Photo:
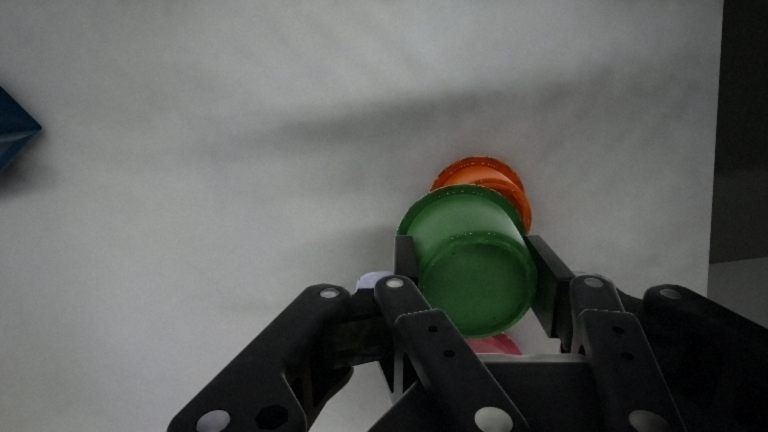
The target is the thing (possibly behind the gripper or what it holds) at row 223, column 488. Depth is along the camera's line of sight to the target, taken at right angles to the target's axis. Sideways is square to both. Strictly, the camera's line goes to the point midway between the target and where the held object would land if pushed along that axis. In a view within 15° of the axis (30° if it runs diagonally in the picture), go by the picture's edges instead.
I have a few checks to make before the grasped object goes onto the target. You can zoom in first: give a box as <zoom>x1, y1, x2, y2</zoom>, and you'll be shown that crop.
<zoom>340, 140, 610, 410</zoom>
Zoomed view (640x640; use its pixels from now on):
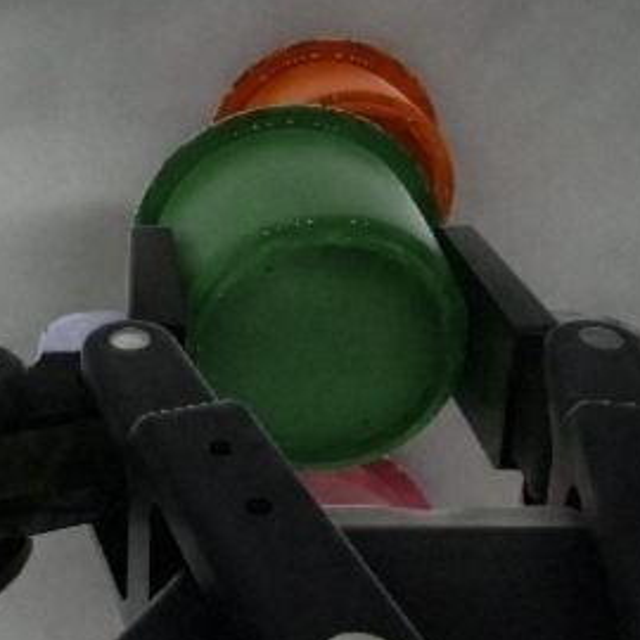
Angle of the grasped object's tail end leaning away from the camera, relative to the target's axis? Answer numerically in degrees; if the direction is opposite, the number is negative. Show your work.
Leading end at (283, 249)
30 mm back along its center line: (314, 335)
If it were straight, that would be at (311, 320)
The difference has a component of 14.3 px farther from the camera
At about 6.09 px/mm, that's 14.3 / 6.09 = 2.3 mm
Its tail end leans asin(2.3 / 30) = 4° that way, so its leading end points closer to the camera
Answer: 4
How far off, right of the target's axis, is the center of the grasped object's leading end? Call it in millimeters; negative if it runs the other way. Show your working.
Leading end at (283, 249), target at (351, 197)
Gap along the axis ≈ 18.5 mm
Pushed straight on, it lands at (270, 215)
Its miss has a component of 80.1 px left
Scale that way ≈ 5.23 px/mm
Offset = 80.1 / 5.23 = 15.3 mm
Answer: -15.3
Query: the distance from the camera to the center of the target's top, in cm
20.5 cm
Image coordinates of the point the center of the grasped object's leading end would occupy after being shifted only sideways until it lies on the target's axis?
(372, 229)
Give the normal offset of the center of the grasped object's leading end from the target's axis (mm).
15.8 mm
